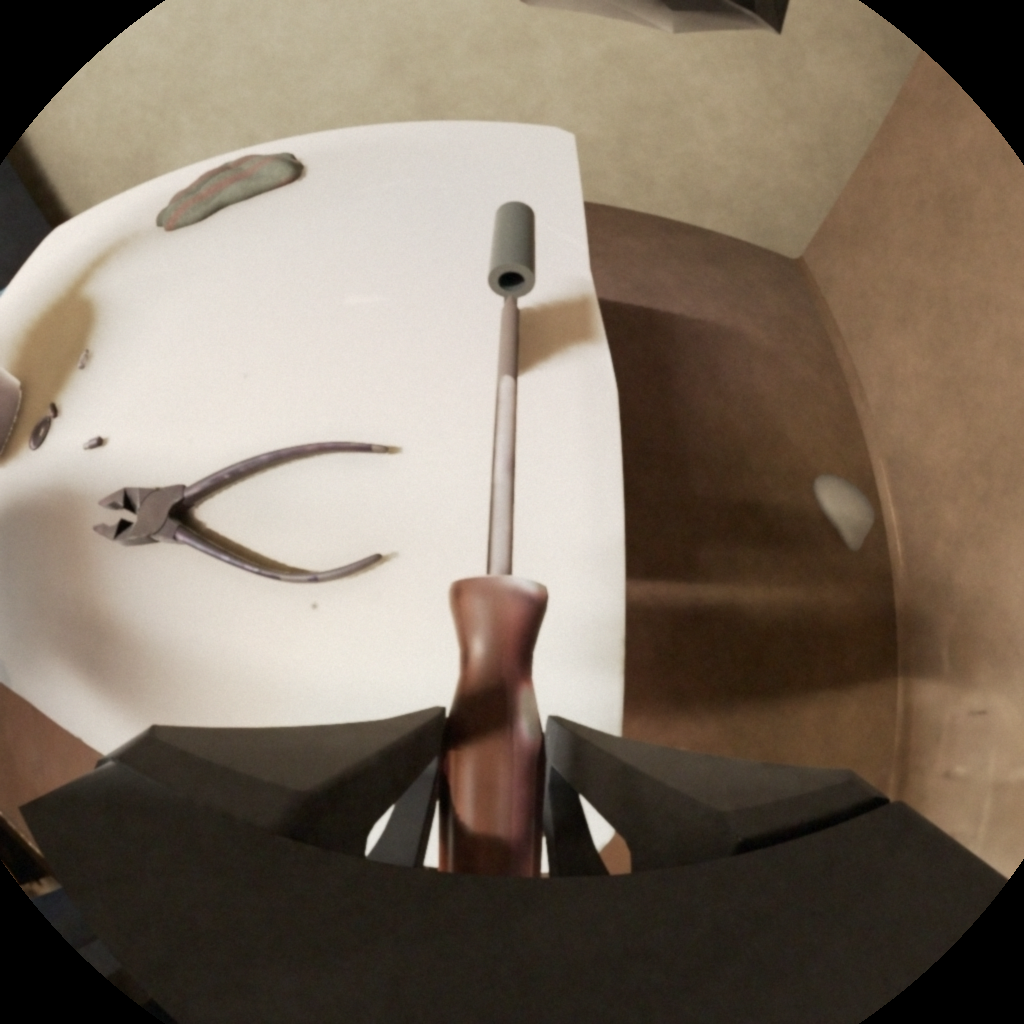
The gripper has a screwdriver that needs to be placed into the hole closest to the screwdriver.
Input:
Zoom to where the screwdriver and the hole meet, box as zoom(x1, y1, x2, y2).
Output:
zoom(440, 240, 590, 390)
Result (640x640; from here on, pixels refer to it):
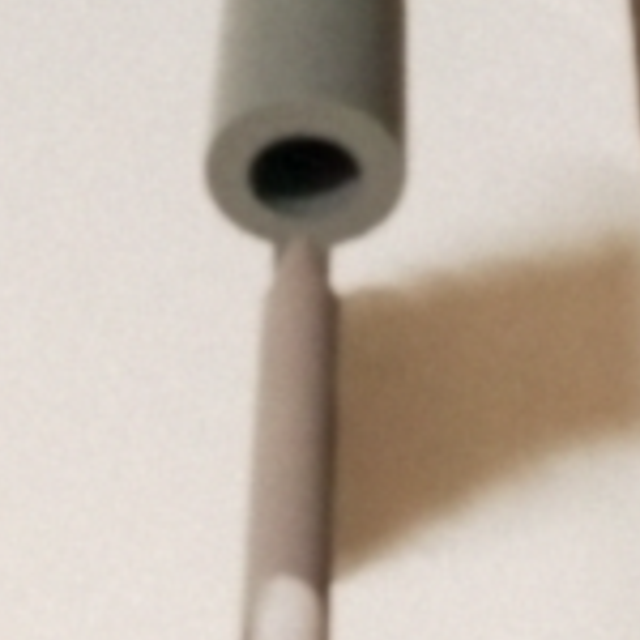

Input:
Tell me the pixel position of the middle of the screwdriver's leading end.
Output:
[303, 243]

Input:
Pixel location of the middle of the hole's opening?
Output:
[305, 177]

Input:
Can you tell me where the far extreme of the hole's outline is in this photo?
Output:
[303, 220]

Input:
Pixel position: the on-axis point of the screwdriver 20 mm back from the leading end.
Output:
[295, 410]

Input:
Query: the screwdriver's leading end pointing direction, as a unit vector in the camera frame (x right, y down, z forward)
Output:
[0.03, -0.93, 0.36]

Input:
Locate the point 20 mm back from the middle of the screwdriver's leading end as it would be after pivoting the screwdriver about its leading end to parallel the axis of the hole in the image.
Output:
[294, 416]

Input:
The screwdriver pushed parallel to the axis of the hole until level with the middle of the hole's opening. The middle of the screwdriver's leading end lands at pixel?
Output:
[308, 146]

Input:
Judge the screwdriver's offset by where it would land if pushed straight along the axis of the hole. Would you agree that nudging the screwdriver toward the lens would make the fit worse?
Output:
Yes

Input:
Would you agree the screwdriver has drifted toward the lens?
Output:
Yes

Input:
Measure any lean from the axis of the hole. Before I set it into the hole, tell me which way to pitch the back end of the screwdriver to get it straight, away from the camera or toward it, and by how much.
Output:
Away from the camera by 2°

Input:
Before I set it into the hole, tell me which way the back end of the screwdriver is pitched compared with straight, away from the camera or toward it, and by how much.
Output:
Toward the camera by 2°
